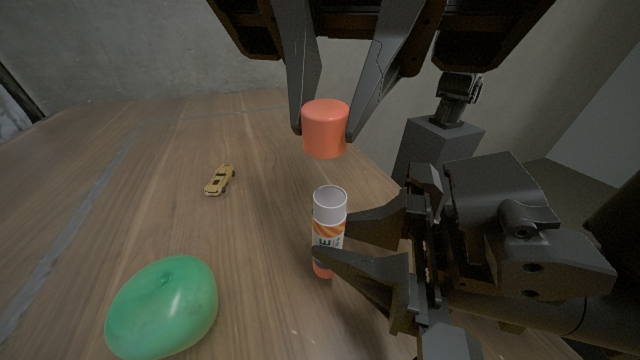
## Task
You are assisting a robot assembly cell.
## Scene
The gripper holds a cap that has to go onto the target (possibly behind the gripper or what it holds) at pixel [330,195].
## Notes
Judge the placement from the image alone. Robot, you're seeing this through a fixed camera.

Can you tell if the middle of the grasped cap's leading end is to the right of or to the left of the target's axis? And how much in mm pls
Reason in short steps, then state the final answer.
Lower end at [325, 145], target at [330, 195]
Gap along the axis ≈ 36.9 mm
Pushed straight on, it lands at [323, 190]
Its miss has a component of 6.6 px to the left
Scale that way ≈ 1.37 px/mm
Offset = 6.6 / 1.37 = 4.8 mm
Final answer: left, 4.8 mm
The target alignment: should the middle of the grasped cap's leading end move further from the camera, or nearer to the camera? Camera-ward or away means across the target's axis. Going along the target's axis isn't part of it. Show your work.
Lower end at [325, 145], target at [330, 195]
Gap along the axis ≈ 36.9 mm
Pushed straight on, it lands at [323, 190]
Its miss has a component of 5.2 px further from the camera
Scale that way ≈ 0.92 px/mm
Offset = 5.2 / 0.92 = 5.7 mm
Final answer: nearer
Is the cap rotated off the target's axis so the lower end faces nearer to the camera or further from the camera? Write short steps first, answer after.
Lower end at [325, 145]
20 mm back along its center line: [325, 115]
If it were straight, that would be at [325, 114]
The difference has a component of 1.3 px nearer to the camera
At about 0.66 px/mm, that's 1.3 / 0.66 = 2.0 mm
Its top leans asin(2.0 / 20) = 6° that way, so its lower end points further from the camera
Final answer: further
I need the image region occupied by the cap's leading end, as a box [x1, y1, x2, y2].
[303, 134, 346, 159]
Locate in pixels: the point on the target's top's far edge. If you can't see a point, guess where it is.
[330, 184]
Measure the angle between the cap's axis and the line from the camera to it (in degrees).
56°
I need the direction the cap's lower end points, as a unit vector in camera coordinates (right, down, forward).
[0.02, 0.72, 0.69]
